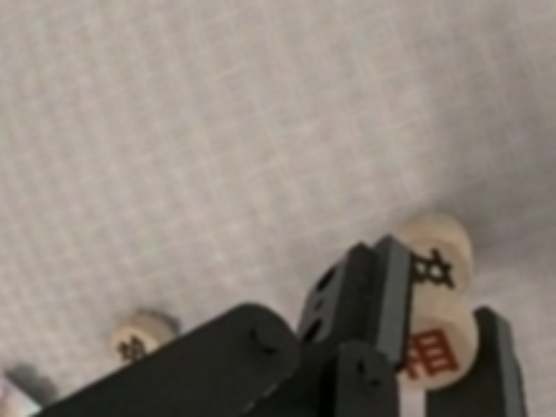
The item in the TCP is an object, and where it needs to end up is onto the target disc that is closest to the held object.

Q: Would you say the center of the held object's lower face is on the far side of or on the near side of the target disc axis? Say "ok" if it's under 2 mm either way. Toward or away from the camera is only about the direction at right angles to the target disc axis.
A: near side
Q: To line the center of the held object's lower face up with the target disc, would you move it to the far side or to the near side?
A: far side
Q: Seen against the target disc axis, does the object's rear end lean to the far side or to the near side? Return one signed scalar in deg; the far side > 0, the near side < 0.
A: 10
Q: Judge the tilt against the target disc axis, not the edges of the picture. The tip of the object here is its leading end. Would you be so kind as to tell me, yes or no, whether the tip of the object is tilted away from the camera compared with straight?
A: No
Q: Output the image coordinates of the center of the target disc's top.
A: (428, 274)
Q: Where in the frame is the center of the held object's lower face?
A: (421, 321)
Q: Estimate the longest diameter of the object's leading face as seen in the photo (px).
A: 105
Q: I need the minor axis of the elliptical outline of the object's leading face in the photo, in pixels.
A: 78
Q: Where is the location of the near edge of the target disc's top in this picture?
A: (431, 235)
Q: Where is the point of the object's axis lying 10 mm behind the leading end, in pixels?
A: (419, 353)
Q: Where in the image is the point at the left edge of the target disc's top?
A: (385, 270)
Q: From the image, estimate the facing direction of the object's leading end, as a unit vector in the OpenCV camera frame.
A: [0.05, -0.49, 0.87]
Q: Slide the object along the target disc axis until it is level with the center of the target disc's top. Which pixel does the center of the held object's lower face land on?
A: (427, 260)
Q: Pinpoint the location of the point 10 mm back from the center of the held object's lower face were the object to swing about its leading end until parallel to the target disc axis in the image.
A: (419, 346)
